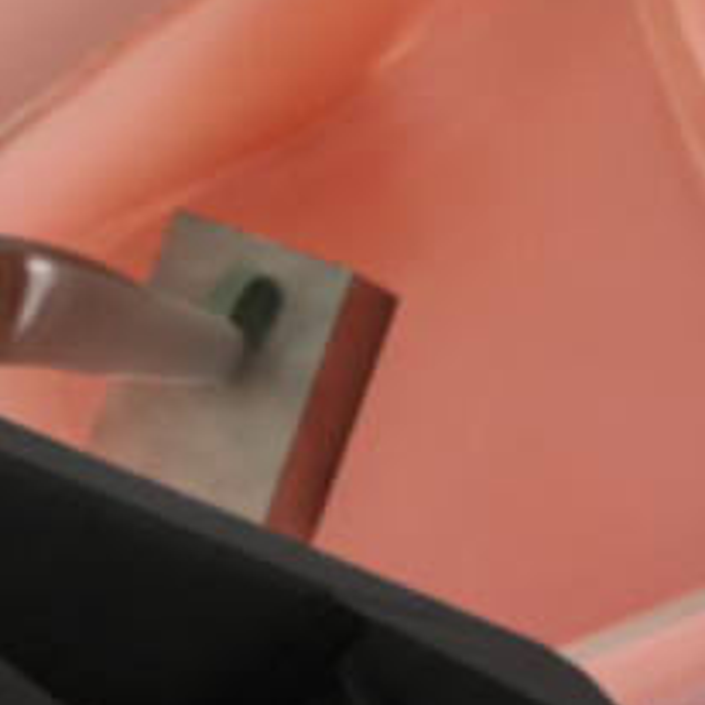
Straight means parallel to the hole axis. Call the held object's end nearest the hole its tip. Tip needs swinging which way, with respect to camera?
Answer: Toward the camera.

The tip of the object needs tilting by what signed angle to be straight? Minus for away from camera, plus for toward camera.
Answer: +3°

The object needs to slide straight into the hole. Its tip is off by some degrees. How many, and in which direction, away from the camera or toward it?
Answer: 3 degrees, away from the camera.

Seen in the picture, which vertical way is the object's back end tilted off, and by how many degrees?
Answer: Down, 4°

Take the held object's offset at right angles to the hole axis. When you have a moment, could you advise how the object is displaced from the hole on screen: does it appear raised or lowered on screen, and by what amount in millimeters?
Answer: Lowered, 6 mm

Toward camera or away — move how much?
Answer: 1 mm toward the camera.

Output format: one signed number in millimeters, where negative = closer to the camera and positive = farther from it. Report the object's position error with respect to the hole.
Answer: 1
